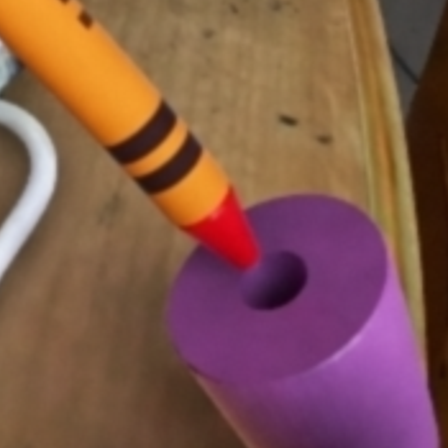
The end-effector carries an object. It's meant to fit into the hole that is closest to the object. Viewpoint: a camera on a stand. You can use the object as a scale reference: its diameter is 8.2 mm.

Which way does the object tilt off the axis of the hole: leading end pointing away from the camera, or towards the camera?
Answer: towards
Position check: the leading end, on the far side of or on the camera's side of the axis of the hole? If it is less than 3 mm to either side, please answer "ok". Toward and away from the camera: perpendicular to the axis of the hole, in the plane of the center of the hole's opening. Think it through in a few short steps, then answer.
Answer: Leading end at [249, 261], hole at [272, 280]
Gap along the axis ≈ 2.4 mm
Pushed straight in, it lands at [256, 273]
Its miss has a component of 13.4 px away from the camera
Scale that way ≈ 5.83 px/mm
Offset = 13.4 / 5.83 = 2.3 mm
So: ok
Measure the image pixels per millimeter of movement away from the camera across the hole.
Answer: 6.0
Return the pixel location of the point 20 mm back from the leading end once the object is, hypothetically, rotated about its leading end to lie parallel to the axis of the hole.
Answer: [176, 137]
